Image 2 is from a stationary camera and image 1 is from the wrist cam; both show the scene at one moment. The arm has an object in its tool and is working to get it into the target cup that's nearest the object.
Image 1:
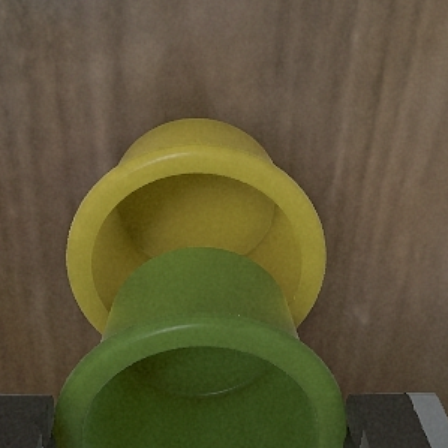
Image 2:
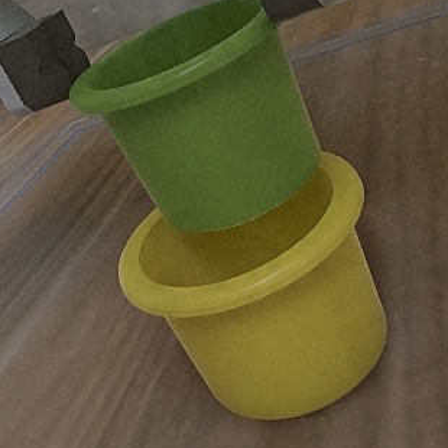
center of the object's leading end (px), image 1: (200, 324)
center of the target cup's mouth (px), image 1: (197, 270)
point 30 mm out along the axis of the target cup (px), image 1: (198, 361)
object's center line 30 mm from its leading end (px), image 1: (201, 419)
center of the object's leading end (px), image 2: (239, 179)
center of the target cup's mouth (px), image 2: (231, 215)
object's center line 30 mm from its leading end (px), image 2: (185, 66)
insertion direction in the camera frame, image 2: [0.42, 0.87, 0.26]
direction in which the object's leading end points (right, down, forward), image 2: [0.43, 0.86, 0.29]
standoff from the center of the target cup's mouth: 1 mm
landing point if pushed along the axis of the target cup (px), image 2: (242, 184)
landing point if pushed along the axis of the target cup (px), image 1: (200, 321)

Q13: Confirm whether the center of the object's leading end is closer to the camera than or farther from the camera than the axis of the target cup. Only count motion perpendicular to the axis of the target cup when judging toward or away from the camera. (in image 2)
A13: farther

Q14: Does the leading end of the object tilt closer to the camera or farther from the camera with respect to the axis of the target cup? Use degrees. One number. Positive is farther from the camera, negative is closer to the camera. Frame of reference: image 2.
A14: +1

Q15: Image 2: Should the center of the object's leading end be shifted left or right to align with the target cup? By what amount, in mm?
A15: left, 5 mm

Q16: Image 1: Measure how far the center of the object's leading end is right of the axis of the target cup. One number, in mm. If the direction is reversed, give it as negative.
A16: 0

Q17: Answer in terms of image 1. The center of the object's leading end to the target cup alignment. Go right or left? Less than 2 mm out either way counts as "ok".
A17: ok
